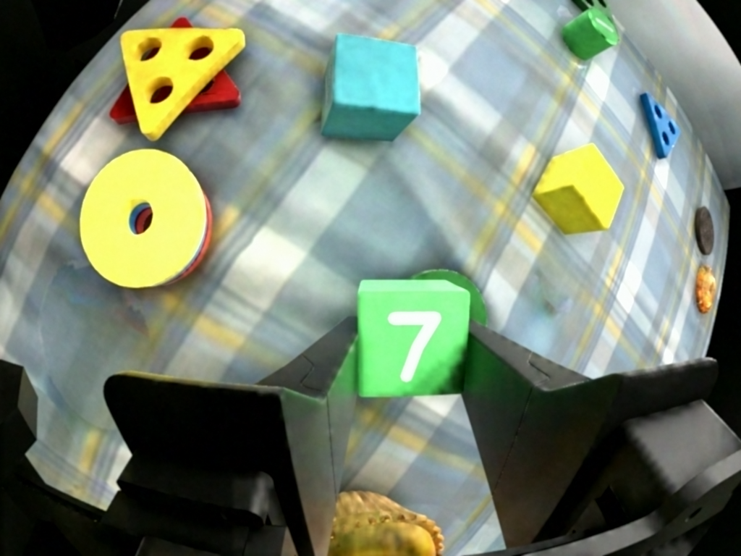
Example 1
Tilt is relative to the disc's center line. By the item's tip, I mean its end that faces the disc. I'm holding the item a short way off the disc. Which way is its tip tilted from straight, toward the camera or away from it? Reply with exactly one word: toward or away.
away
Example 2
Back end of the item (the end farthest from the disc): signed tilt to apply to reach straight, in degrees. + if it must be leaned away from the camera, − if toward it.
13°
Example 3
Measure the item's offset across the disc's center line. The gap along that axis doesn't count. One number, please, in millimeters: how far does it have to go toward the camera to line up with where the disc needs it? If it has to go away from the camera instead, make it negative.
-19.8 mm
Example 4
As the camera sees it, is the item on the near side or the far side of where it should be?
the near side
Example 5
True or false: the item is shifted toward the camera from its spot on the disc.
True
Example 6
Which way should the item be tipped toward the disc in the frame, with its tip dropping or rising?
dropping
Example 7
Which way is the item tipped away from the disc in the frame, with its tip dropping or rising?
rising
